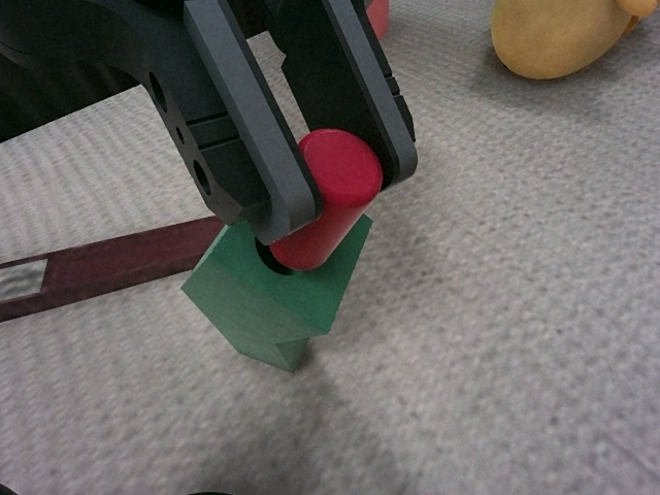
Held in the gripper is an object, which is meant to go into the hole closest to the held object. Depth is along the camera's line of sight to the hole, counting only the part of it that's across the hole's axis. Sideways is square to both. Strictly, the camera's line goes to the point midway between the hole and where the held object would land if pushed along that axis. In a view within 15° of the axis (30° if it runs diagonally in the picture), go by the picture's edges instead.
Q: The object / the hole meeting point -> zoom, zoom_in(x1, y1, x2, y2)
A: zoom_in(200, 60, 480, 340)
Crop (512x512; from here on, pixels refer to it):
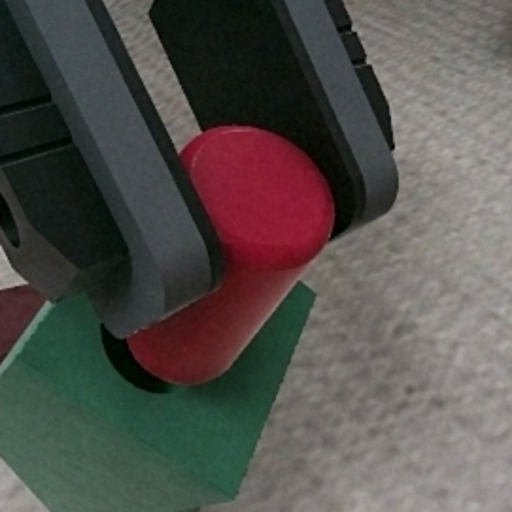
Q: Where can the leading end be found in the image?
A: [181, 332]
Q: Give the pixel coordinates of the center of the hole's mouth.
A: [158, 335]
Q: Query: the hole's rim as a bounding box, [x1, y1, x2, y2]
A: [101, 280, 209, 393]
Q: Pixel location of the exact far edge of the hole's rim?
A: [198, 308]
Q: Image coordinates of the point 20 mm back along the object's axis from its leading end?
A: [219, 262]
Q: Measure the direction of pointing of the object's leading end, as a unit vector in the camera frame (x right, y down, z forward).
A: [-0.31, 0.41, 0.86]
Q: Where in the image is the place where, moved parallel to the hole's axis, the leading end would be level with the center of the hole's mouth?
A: [166, 343]
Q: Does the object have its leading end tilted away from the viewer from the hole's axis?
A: yes
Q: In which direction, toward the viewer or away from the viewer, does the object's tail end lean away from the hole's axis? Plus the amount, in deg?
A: 7° toward
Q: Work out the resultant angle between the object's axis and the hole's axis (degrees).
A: 15
